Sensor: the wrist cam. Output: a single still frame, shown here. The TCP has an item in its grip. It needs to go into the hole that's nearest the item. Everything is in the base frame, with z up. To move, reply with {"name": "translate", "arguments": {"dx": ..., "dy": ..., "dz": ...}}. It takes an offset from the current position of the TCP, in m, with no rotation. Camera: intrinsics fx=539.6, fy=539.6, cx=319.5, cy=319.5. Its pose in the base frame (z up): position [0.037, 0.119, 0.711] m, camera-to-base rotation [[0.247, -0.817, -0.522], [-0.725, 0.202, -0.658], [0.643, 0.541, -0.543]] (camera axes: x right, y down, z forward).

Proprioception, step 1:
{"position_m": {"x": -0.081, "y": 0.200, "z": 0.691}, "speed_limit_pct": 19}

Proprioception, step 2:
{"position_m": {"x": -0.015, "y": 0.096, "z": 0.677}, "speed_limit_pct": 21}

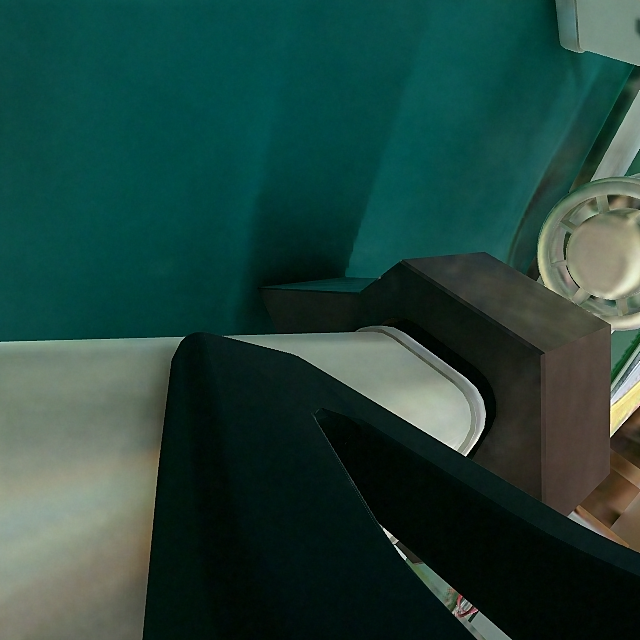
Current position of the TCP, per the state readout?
{"x": -0.015, "y": 0.096, "z": 0.677}
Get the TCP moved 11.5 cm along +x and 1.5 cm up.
{"name": "translate", "arguments": {"dx": 0.115, "dy": 0.000, "dz": 0.015}}
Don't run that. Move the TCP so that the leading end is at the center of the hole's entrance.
{"name": "translate", "arguments": {"dx": 0.000, "dy": -0.007, "dz": 0.000}}
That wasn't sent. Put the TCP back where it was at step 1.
{"name": "translate", "arguments": {"dx": -0.066, "dy": 0.104, "dz": 0.014}}
